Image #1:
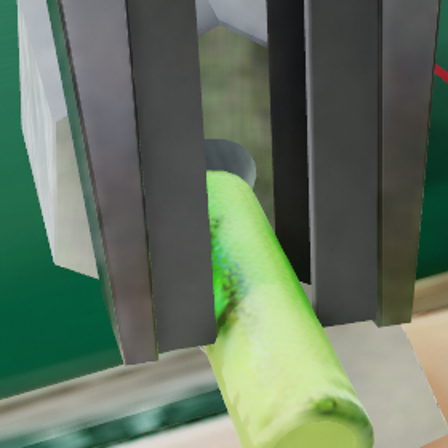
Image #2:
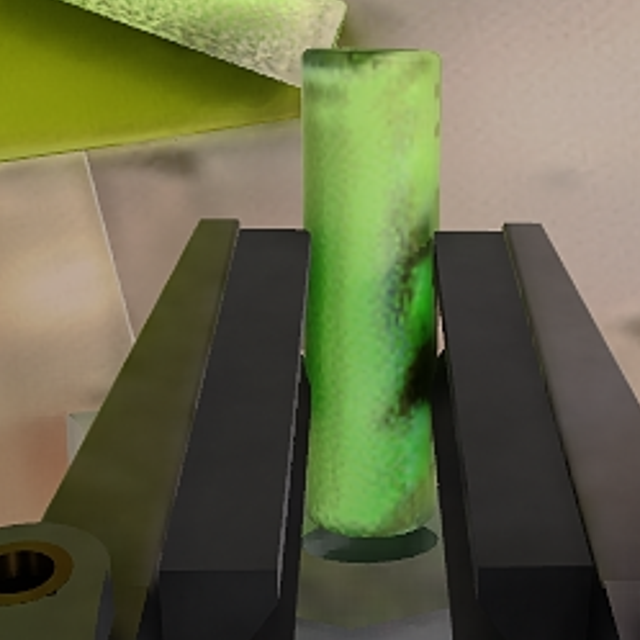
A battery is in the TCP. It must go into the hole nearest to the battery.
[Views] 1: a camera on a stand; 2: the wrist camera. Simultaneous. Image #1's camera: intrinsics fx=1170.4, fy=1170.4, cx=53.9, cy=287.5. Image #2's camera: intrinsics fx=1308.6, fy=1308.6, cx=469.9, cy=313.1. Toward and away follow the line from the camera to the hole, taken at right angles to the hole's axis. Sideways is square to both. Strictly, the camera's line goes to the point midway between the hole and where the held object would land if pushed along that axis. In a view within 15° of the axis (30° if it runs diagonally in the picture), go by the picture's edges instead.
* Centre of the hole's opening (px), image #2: (369, 540)
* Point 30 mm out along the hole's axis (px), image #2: (365, 271)
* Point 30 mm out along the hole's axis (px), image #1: (263, 316)
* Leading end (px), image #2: (370, 514)
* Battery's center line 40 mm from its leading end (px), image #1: (283, 385)
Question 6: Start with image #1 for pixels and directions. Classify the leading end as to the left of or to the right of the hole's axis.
Left
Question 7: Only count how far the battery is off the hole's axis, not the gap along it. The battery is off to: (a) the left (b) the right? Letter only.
a
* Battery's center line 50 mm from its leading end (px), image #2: (372, 68)
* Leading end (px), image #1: (206, 210)
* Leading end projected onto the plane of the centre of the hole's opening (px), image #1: (204, 204)
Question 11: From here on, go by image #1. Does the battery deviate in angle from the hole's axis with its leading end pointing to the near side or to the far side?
Far side
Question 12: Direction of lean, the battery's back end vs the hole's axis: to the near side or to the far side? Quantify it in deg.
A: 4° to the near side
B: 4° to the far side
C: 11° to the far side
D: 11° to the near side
A
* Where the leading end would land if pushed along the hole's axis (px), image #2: (371, 528)
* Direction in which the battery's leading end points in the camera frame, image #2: [-0.02, 0.98, 0.22]
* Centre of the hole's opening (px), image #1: (205, 182)
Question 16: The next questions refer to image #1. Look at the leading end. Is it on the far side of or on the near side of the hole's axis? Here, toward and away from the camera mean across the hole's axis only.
Far side
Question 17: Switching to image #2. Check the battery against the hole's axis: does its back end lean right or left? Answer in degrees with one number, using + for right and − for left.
1
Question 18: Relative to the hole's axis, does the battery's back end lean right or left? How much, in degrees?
Right, 1°
